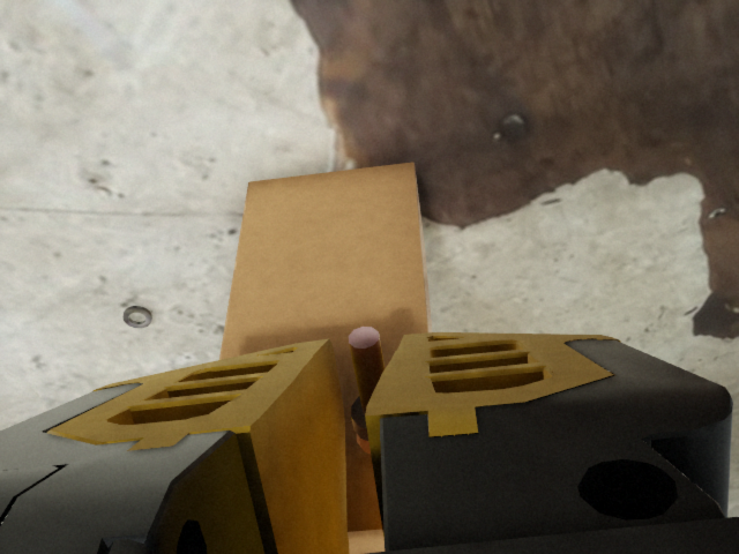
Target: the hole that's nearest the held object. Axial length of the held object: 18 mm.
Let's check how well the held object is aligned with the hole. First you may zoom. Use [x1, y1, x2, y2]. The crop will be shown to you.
[270, 300, 490, 520]
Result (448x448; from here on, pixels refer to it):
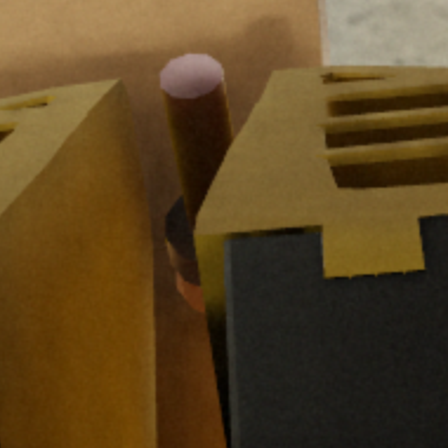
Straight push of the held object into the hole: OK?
Not yet. Swing the held object's tail end 3° to the near side, pivoting on its leading end. Move the held object 0.5 mm right. Then slide it straight in.
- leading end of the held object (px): (223, 247)
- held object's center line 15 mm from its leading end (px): (194, 109)
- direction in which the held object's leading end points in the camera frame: [0.14, 0.76, 0.63]
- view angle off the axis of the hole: 37°
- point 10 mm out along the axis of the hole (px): (217, 186)
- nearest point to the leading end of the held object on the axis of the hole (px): (230, 247)
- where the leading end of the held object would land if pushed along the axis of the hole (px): (228, 268)
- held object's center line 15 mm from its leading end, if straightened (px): (195, 118)
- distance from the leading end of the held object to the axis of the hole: 0.5 mm
